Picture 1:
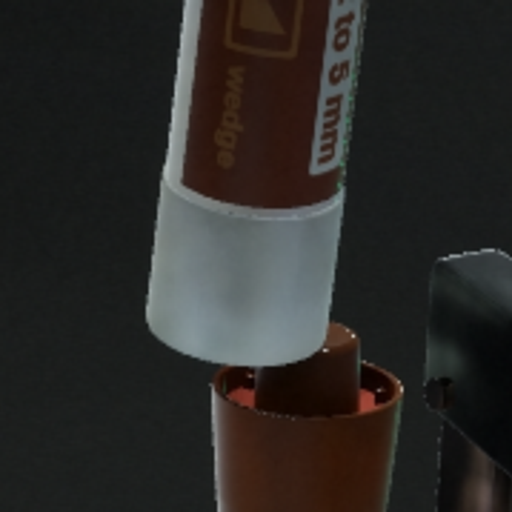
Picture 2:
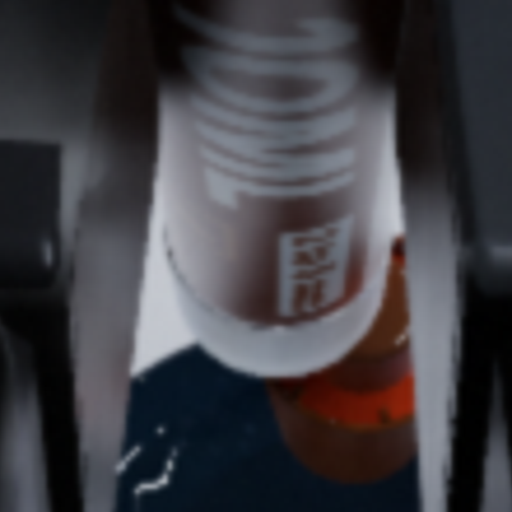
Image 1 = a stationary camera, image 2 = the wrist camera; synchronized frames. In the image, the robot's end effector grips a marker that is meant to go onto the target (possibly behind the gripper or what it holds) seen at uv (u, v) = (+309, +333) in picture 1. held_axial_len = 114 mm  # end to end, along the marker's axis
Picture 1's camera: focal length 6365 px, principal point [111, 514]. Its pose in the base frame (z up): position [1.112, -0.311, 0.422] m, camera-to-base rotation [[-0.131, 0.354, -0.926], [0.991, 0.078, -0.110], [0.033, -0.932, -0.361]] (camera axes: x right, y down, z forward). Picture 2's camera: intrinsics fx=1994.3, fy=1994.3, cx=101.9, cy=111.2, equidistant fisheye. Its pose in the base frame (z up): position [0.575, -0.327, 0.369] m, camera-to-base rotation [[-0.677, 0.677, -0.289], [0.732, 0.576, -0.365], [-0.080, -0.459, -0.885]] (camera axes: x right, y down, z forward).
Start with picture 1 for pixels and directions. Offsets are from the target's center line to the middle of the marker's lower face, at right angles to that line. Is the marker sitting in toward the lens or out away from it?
in

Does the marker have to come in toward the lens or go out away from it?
out

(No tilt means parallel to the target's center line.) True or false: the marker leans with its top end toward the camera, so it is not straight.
True

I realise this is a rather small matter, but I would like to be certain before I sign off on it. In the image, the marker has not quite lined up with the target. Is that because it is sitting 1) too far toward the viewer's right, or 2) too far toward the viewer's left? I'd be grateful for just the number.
2

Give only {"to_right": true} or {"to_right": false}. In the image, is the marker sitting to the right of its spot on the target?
{"to_right": false}
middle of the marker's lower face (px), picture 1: [235, 328]
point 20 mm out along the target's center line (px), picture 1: [318, 140]
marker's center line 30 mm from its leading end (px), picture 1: [270, 47]
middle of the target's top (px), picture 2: [366, 303]
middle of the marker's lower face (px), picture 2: [278, 275]
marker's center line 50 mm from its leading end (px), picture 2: [278, 52]
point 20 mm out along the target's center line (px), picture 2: [376, 204]
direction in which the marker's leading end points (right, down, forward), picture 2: [0.08, 0.35, 0.93]
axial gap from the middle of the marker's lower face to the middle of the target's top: 1.1 mm
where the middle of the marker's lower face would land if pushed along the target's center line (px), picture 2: [278, 280]
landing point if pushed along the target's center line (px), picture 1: [235, 338]

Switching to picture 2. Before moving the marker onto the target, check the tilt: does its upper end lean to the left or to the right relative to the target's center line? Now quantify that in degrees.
0 degrees
